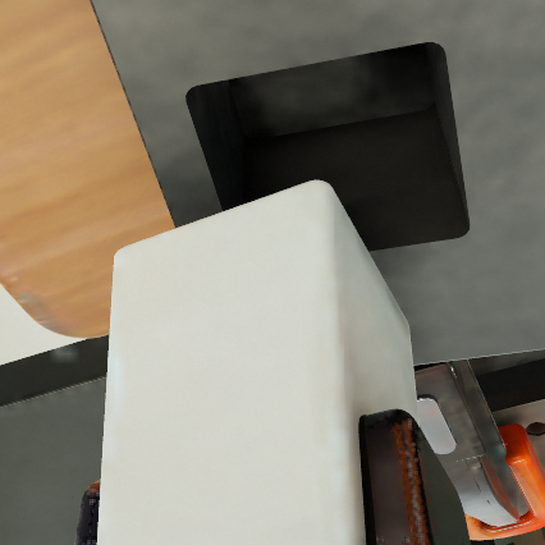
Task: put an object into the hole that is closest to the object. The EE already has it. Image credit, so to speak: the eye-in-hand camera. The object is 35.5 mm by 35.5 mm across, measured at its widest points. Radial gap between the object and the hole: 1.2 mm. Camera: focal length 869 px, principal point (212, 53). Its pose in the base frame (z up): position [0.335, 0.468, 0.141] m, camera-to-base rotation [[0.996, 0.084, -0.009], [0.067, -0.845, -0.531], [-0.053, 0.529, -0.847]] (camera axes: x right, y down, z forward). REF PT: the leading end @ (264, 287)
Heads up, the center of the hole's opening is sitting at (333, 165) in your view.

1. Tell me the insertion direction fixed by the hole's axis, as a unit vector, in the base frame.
[0.00, 0.00, -1.00]
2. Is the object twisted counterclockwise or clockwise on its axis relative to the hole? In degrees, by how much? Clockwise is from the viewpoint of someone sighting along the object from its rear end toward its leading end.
counterclockwise, 12 deg
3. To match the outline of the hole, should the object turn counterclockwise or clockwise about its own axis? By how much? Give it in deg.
clockwise, 12 deg
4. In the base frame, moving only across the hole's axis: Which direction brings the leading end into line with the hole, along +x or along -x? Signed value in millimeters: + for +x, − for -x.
8.8
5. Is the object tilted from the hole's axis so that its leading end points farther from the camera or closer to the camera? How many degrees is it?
closer, 1 deg
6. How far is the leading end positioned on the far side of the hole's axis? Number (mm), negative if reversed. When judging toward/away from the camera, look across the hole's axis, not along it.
16.6
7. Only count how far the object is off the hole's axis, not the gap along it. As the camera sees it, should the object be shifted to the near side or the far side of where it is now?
the near side
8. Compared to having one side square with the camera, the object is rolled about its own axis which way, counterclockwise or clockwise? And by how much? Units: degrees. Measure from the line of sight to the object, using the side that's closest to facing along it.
counterclockwise, 24 deg
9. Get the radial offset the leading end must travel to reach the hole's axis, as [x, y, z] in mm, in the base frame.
[8.8, 18.1, 0.0]
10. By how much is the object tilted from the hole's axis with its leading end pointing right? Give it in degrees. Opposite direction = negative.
-1
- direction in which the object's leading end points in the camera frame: [0.03, -0.54, 0.84]
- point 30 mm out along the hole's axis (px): (349, 319)
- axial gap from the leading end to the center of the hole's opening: 9.1 mm
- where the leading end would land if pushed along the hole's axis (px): (264, 246)
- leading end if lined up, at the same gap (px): (337, 205)
